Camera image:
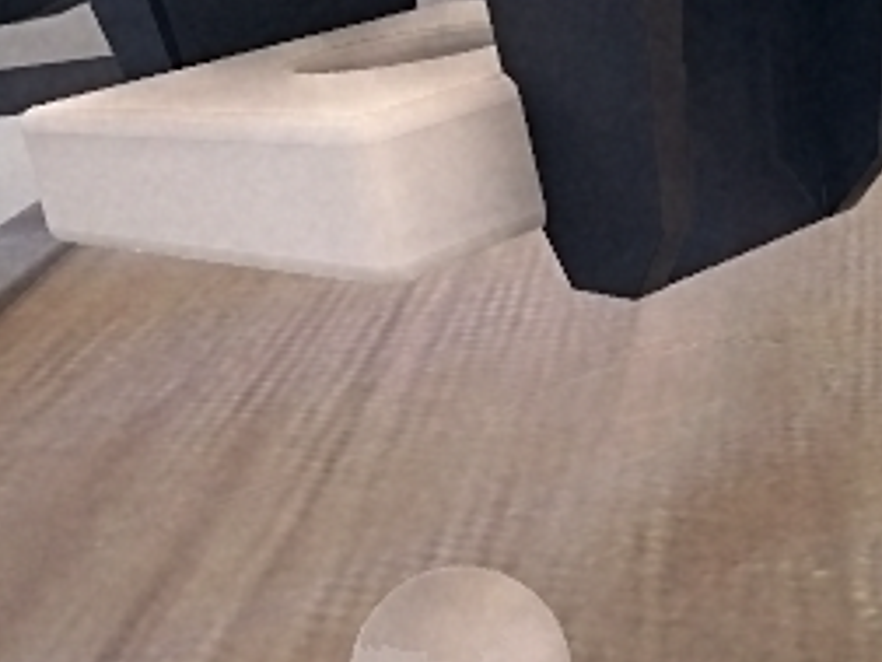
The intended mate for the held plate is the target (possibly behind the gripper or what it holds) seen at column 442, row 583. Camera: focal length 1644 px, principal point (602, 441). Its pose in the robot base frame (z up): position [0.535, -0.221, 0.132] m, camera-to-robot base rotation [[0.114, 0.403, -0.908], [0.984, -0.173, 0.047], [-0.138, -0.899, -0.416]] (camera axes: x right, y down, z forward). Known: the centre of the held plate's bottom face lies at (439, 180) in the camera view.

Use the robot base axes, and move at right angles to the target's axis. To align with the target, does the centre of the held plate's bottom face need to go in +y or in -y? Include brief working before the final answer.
Move right ≈ -6.1 mm, along [-0.05, 1.00, 0.00]
Move away from the camera ≈ 2.5 mm, along [-1.00, -0.05, 0.00]
y: -6.1 × 1.0 + 2.5 × -0.05 = -6.2 mm
Answer: -y
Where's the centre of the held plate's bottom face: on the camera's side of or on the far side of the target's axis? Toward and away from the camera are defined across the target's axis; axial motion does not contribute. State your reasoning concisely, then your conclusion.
Lower end at (439, 180), target at (442, 583)
Gap along the axis ≈ 36.4 mm
Pushed straight on, it lands at (514, 583)
Its miss has a component of 13.5 px towards the camera
Scale that way ≈ 5.49 px/mm
Offset = 13.5 / 5.49 = 2.5 mm
Answer: camera's side
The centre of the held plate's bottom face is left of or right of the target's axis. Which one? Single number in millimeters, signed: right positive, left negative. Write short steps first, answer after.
Lower end at (439, 180), target at (442, 583)
Gap along the axis ≈ 36.4 mm
Pushed straight on, it lands at (514, 583)
Its miss has a component of 70.1 px right
Scale that way ≈ 11.44 px/mm
Offset = 70.1 / 11.44 = 6.1 mm
Answer: 6.1
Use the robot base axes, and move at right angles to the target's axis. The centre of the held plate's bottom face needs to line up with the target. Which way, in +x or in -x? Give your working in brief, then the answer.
Move right ≈ -6.1 mm, along [-0.05, 1.00, 0.00]
Move away from the camera ≈ 2.5 mm, along [-1.00, -0.05, 0.00]
x: -6.1 × -0.05 + 2.5 × -1.0 = -2.2 mm
Answer: -x
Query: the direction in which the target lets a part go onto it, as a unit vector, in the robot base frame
[0.00, 0.00, -1.00]
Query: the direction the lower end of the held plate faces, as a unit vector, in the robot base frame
[0.06, 0.00, -1.00]
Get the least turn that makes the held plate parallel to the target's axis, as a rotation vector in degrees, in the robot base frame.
[0, 4, 0]
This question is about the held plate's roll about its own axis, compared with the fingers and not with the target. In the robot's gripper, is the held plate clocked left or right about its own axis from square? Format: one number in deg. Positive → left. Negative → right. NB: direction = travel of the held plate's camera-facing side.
-6
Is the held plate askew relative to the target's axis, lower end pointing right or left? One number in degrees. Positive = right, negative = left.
0
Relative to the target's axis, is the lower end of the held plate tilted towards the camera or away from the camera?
towards
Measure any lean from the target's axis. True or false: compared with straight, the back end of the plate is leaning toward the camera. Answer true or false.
false
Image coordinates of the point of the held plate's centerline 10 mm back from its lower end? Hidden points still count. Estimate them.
(415, 51)
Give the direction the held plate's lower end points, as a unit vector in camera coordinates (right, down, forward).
[0.15, 0.92, 0.36]
